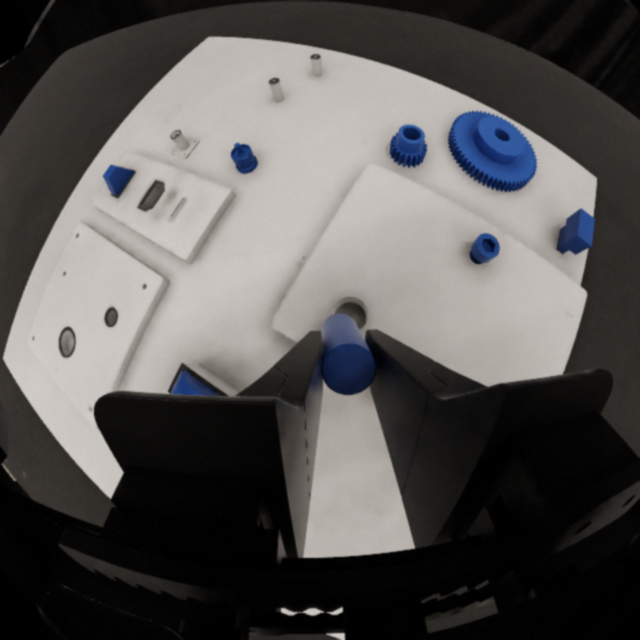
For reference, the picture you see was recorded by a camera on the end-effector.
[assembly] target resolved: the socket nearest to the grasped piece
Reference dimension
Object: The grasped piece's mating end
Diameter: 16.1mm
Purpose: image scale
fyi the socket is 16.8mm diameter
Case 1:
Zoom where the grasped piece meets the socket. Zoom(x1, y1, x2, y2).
zoom(220, 250, 410, 440)
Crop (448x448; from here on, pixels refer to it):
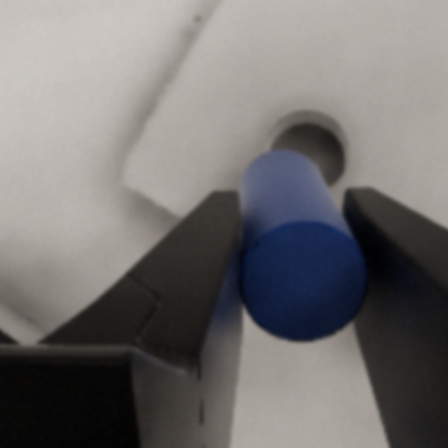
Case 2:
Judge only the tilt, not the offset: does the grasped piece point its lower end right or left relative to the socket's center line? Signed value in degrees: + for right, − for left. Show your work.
Lower end at (281, 190)
30 mm back along its center line: (293, 237)
If it were straight, that would be at (275, 169)
The difference has a component of 17.8 px right
At about 6.76 px/mm, that's 17.8 / 6.76 = 2.6 mm
Its tail end leans asin(2.6 / 30) = 5° that way, so its lower end points left
Answer: -5
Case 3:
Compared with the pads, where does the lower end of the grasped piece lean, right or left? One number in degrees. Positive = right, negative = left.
1
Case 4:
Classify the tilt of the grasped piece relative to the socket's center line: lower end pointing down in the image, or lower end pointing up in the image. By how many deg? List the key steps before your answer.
Lower end at (281, 190)
30 mm back along its center line: (293, 237)
If it were straight, that would be at (275, 169)
The difference has a component of 67.6 px down in the image
At about 6.74 px/mm, that's 67.6 / 6.74 = 10.0 mm
Its tail end leans asin(10.0 / 30) = 19° that way, so its lower end points up in the image
Answer: 19 deg up
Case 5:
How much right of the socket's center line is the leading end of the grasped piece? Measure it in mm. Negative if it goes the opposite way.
-4.8
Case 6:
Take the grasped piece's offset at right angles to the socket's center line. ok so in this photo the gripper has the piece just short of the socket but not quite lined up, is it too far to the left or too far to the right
too far to the left
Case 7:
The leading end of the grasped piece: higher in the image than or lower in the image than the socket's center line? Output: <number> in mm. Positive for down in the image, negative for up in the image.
8.5
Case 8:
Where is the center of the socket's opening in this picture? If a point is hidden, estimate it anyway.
(306, 151)
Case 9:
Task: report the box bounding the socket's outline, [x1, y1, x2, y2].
[264, 110, 349, 193]
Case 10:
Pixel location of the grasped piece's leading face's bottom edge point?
(281, 231)
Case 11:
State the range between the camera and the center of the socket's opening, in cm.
14.6 cm
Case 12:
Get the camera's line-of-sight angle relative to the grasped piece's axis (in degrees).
14
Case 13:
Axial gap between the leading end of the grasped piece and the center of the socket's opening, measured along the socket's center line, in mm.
Hard to tell from nearly end-on: probably 1 to 17 mm. A look from the side would help.
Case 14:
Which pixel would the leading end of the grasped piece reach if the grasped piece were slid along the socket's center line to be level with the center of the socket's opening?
(283, 194)
